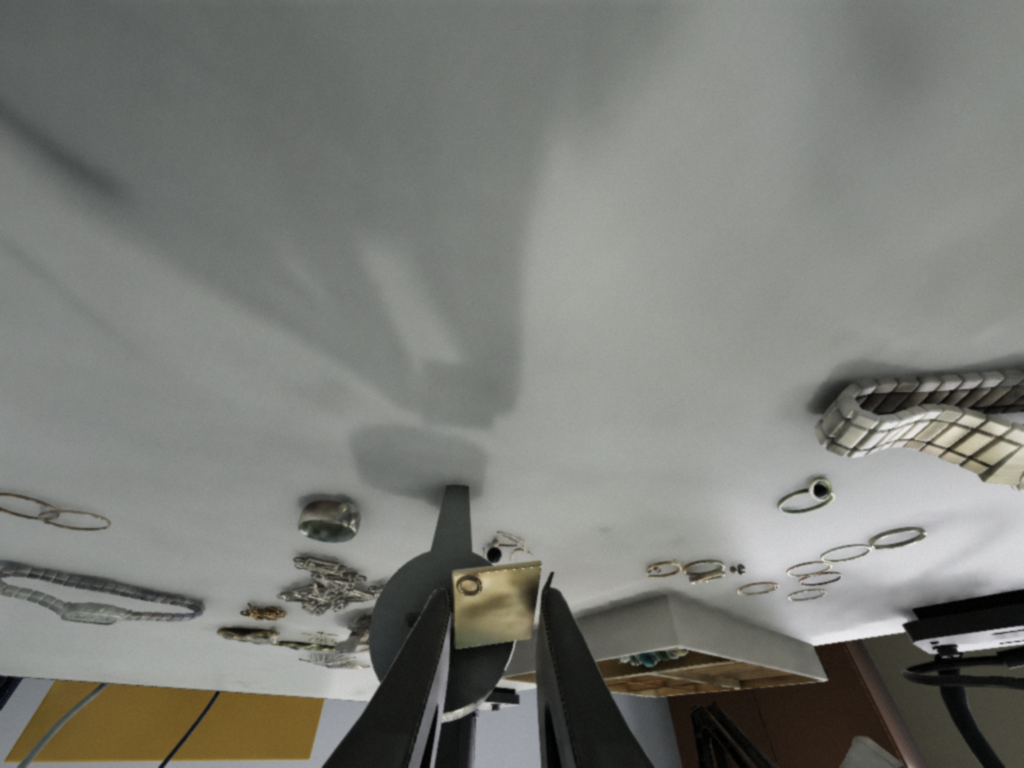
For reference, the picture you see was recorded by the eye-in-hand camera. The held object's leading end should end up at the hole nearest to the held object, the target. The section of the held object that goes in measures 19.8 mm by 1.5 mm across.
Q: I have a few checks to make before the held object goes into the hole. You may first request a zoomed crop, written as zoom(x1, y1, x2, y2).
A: zoom(370, 498, 640, 768)
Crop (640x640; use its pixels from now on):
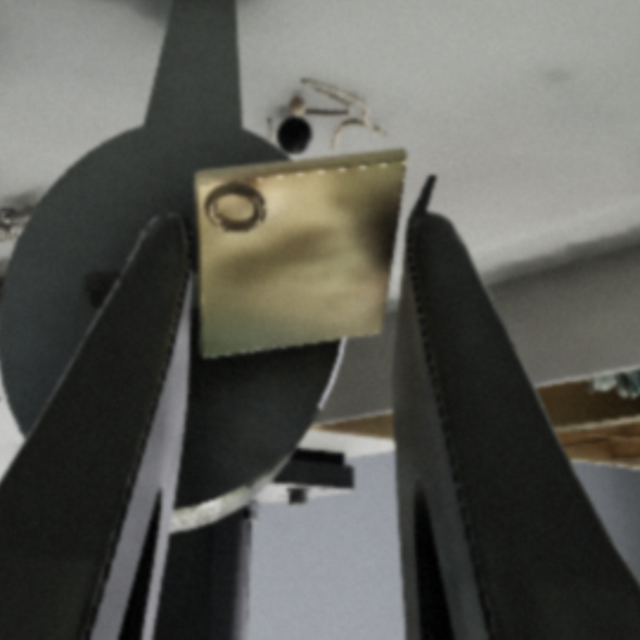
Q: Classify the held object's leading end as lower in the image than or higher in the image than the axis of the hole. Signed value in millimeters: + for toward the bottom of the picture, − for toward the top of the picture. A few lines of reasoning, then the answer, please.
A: Leading end at x=292, y=341, hole at x=178, y=290
Gap along the axis ≈ 7.3 mm
Pushed straight in, it lands at x=287, y=356
Its miss has a component of 62.7 px toward the bottom of the picture
Scale that way ≈ 10.45 px/mm
Offset = 62.7 / 10.45 = 6.0 mm
Answer: 6.0
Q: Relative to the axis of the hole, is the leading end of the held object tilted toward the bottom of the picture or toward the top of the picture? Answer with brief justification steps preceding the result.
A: Leading end at x=292, y=341
20 mm back along its center line: x=289, y=230
If it were straight, that would be at x=312, y=292
The difference has a component of 63.9 px toward the top of the picture
At about 12.27 px/mm, that's 63.9 / 12.27 = 5.2 mm
Its tail end leans asin(5.2 / 20) = 15° that way, so its leading end points toward the bottom of the picture
Answer: Down
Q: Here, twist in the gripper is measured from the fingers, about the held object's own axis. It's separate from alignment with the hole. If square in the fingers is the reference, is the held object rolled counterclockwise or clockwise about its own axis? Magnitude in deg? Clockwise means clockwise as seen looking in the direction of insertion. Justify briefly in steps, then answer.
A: Across its leading end, its midline runs from x=203, y=355 to x=380, y=327
Square in the fingers, that would run from x=203, y=339 to x=382, y=343
So it's rolled about 10° counterclockwise
Answer: Counterclockwise, 10°
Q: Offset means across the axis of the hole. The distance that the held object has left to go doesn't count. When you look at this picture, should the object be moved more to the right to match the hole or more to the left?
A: left
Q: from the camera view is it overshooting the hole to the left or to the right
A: to the right
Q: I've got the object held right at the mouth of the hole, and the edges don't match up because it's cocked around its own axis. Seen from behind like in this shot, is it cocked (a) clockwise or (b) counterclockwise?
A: b
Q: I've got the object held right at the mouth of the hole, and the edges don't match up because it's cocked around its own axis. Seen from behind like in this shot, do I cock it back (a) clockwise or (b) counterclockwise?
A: a
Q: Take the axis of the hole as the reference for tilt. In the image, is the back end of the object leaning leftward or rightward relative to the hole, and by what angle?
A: Leftward, 6°
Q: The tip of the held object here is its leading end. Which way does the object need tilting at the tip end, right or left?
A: Left
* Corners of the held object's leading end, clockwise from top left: x=202, y=348, x=379, y=320, x=381, y=334, x=203, y=363
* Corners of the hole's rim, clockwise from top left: x=82, y=270, x=275, y=274, x=274, y=310, x=77, y=307
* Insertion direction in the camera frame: [-0.12, 0.69, 0.72]
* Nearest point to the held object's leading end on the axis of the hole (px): x=178, y=272
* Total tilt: 16°
